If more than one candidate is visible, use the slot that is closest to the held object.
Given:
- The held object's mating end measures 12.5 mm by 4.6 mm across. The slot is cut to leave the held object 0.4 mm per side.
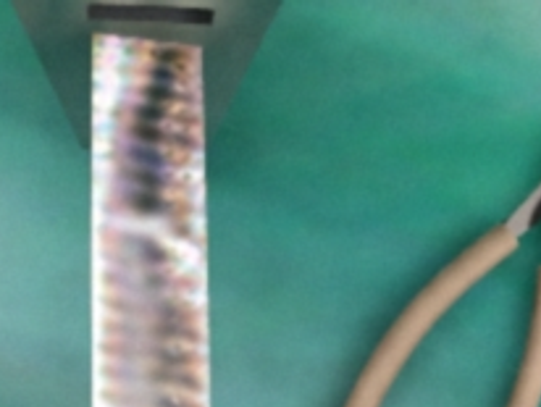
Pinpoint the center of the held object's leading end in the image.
(145, 41)
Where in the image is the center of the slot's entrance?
(149, 13)
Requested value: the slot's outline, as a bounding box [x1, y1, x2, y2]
[83, 3, 216, 25]
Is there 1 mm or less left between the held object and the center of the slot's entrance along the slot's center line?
Yes
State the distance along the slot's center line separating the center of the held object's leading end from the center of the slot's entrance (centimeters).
0.09
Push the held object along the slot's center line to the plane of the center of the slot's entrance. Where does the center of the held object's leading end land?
(146, 34)
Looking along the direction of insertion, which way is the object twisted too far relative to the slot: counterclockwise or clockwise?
clockwise
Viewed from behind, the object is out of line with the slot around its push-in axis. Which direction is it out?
Clockwise
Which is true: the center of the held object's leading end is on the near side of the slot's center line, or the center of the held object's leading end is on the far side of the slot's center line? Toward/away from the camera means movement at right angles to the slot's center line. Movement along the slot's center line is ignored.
Far side
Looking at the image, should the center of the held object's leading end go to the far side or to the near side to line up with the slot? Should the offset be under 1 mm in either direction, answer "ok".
Near side
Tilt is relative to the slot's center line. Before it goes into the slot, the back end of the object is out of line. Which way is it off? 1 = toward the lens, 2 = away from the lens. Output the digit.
1
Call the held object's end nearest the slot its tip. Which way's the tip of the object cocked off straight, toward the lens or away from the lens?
Away
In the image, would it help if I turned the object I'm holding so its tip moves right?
Yes
